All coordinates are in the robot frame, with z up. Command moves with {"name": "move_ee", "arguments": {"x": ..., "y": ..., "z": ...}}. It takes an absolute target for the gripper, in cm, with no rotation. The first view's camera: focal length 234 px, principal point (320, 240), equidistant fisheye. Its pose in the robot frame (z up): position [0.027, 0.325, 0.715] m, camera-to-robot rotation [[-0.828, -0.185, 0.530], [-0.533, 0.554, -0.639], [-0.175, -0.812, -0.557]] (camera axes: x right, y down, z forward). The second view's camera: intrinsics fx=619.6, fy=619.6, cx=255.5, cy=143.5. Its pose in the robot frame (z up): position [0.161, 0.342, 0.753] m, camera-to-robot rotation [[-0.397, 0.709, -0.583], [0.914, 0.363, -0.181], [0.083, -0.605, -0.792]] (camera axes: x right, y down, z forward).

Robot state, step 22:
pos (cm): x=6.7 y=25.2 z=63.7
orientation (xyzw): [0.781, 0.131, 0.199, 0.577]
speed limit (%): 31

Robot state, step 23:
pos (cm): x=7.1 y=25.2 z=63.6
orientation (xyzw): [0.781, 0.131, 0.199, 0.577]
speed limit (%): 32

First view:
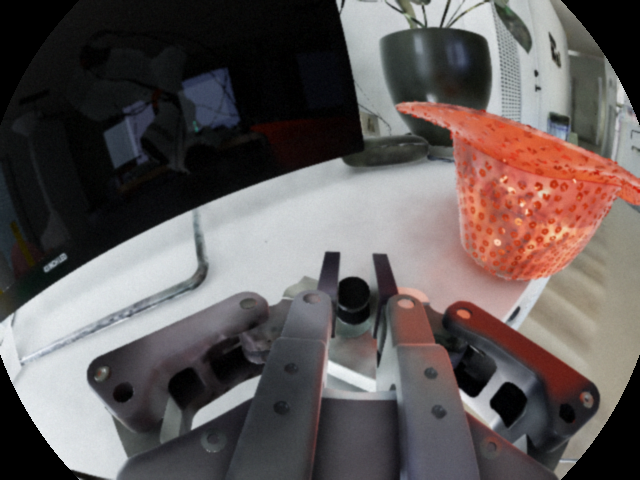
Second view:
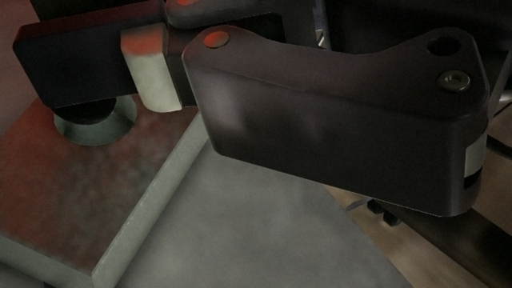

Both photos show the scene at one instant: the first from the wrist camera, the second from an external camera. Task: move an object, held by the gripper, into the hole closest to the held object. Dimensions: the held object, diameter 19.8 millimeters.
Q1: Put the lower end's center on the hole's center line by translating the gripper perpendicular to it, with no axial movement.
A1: {"name": "move_ee", "arguments": {"x": 7.1, "y": 25.7, "z": 63.6}}
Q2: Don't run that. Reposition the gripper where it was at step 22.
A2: {"name": "move_ee", "arguments": {"x": 6.7, "y": 25.2, "z": 63.7}}
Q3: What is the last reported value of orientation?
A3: [0.781, 0.131, 0.199, 0.577]
